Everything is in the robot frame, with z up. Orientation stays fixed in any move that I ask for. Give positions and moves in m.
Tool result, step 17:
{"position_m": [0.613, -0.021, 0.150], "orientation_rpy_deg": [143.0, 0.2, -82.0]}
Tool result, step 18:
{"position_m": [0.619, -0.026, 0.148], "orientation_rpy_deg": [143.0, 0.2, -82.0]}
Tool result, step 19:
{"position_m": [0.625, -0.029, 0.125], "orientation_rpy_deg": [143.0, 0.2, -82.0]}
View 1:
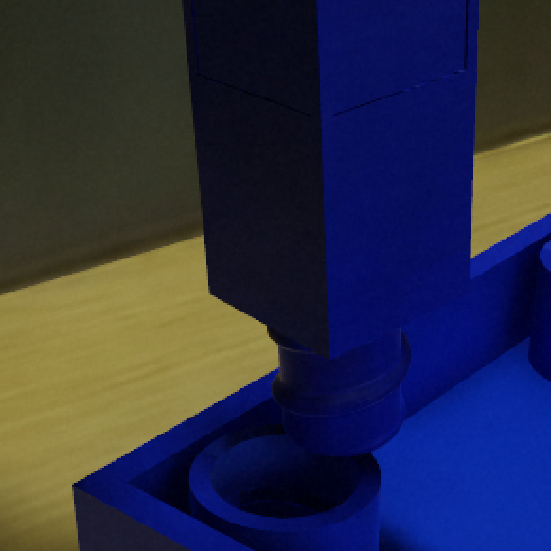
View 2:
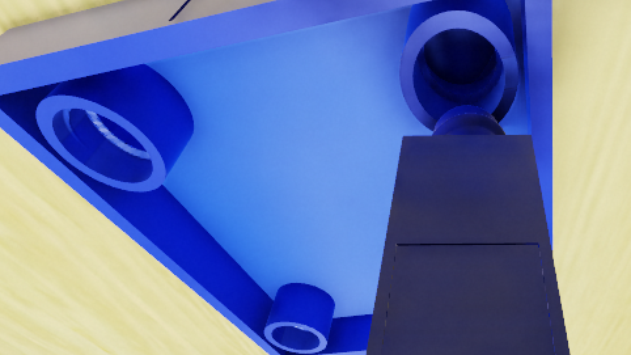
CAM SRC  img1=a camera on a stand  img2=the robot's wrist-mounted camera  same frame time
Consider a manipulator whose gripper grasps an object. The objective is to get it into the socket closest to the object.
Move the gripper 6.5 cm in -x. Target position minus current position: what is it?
[-0.065, 0.000, 0.000]

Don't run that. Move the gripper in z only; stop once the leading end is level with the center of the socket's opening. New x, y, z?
[0.625, -0.029, 0.122]

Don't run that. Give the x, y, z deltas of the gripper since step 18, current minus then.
[0.006, -0.003, -0.023]

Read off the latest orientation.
[143.0, 0.2, -82.0]
